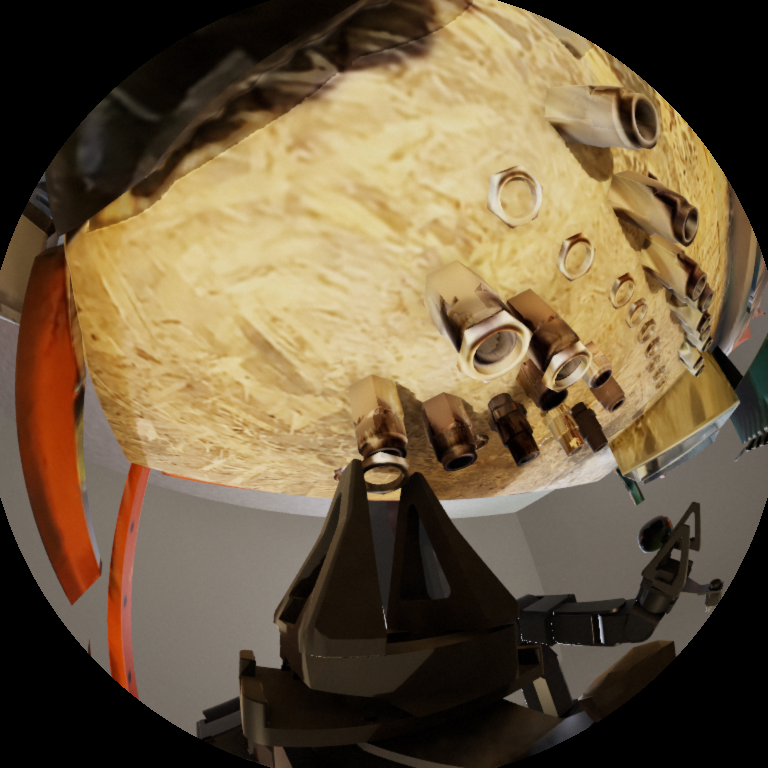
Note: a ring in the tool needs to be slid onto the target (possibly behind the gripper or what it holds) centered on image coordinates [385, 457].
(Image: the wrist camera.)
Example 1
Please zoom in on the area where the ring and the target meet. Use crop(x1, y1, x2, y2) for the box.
crop(330, 400, 440, 510)
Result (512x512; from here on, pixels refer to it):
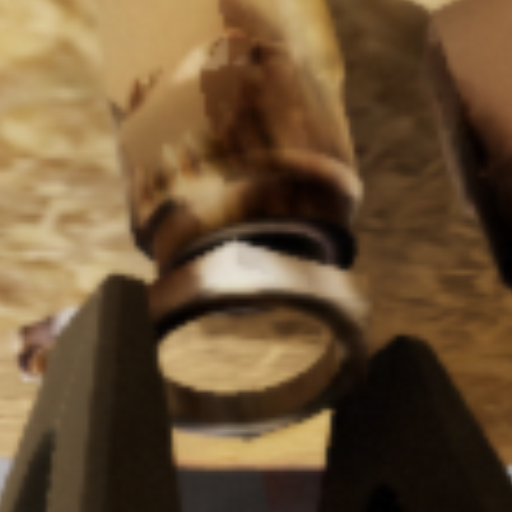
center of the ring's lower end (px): (240, 336)
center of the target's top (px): (258, 268)
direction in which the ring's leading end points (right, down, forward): [-0.12, -0.55, 0.83]
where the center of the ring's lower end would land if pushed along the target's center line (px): (227, 272)
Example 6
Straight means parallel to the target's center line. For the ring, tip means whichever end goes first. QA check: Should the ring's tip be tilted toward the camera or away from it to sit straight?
The tip should be tilted 13.0° toward the camera.
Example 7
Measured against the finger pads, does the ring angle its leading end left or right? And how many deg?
Can't tell exactly from this view: somewhere between 12.0 degrees left and 18.0 degrees right. I'd look again from closer, or from another side.
